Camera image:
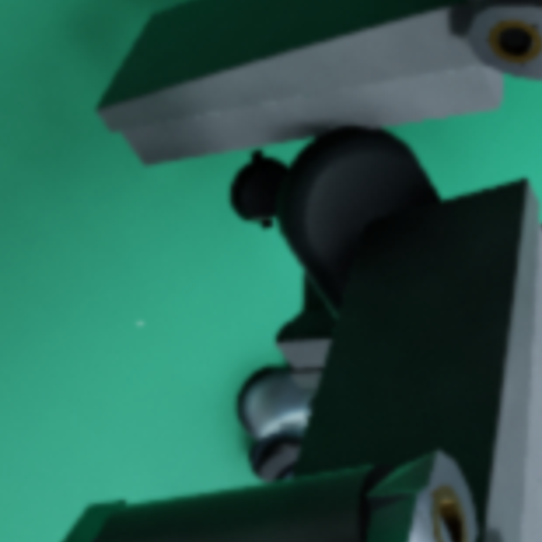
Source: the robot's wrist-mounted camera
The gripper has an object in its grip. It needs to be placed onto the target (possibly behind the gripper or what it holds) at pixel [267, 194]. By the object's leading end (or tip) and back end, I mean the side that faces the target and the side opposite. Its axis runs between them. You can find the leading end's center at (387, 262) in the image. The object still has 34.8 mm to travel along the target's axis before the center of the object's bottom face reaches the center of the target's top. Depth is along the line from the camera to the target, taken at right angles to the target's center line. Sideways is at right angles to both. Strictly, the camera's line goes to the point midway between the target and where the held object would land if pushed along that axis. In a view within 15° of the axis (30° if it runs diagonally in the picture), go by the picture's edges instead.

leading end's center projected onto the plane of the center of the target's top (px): (278, 170)
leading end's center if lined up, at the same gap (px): (374, 291)
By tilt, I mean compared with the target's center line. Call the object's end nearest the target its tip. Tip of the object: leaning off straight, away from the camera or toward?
Away
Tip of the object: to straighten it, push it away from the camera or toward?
Toward
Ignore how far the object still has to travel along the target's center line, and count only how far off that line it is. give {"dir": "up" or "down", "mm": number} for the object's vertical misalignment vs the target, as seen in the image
{"dir": "up", "mm": 4.3}
